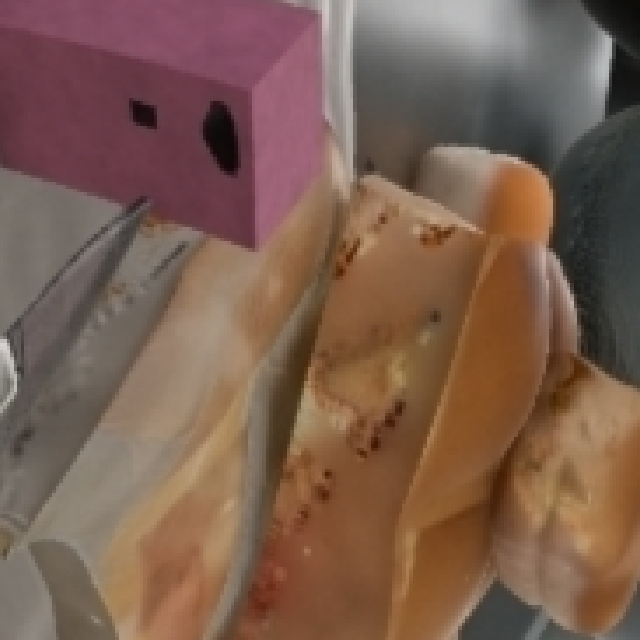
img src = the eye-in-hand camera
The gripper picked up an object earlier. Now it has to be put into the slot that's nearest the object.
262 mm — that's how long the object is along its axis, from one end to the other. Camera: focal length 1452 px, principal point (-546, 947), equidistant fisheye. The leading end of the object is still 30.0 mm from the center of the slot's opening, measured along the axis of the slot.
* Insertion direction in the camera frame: [0.67, -0.74, 0.06]
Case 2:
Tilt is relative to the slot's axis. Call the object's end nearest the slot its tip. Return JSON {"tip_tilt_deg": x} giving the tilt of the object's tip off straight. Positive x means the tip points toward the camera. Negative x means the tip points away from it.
{"tip_tilt_deg": -15.0}
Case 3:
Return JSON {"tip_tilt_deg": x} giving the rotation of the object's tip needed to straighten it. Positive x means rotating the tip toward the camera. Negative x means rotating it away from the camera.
{"tip_tilt_deg": 15.0}
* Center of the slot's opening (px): (219, 138)
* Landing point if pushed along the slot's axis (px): (223, 118)
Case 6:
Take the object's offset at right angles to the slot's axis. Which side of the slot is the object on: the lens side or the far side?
the lens side
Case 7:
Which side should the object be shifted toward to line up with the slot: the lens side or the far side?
the far side
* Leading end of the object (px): (146, 203)
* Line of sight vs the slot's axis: 42.4°
